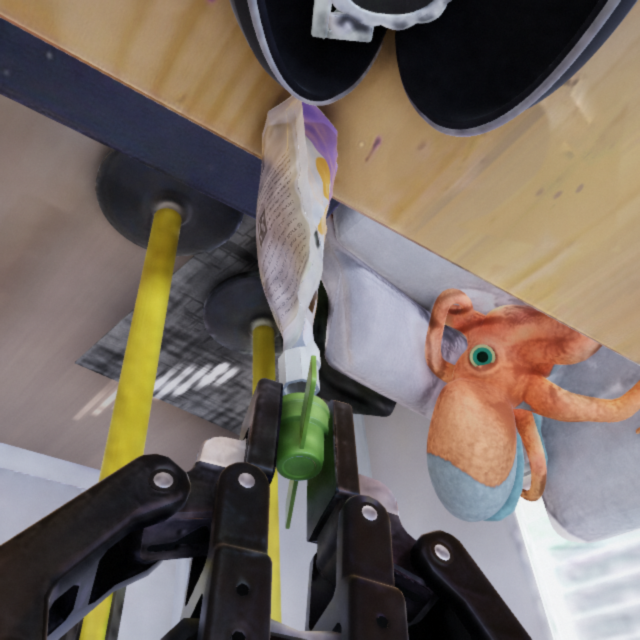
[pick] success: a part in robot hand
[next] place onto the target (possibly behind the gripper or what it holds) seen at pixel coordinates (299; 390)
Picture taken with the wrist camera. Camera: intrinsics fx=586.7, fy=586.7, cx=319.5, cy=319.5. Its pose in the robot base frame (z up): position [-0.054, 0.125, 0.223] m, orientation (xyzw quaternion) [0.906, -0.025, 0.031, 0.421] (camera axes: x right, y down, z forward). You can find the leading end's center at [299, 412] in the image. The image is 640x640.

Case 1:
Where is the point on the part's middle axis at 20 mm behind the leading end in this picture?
[299, 468]

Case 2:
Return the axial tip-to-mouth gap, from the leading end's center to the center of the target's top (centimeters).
0.8 cm

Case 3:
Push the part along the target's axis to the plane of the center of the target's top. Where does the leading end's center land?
[297, 391]

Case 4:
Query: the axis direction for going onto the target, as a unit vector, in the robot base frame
[0.00, 0.00, -1.00]

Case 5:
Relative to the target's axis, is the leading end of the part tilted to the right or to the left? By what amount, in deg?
right, 2°

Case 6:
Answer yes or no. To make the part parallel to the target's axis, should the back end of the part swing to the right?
yes

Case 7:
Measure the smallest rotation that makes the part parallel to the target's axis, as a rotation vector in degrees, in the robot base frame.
[10, 2, 0]

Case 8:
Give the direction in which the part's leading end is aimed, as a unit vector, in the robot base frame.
[0.04, -0.18, -0.98]

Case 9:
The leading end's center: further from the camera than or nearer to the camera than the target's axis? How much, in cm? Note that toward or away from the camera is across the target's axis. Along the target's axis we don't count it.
0.0 cm

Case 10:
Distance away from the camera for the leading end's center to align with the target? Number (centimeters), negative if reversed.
0.0

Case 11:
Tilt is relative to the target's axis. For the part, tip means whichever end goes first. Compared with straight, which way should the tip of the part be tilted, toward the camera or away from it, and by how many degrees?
Toward the camera, 10°

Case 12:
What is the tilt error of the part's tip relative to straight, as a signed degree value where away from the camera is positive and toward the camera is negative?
+10°
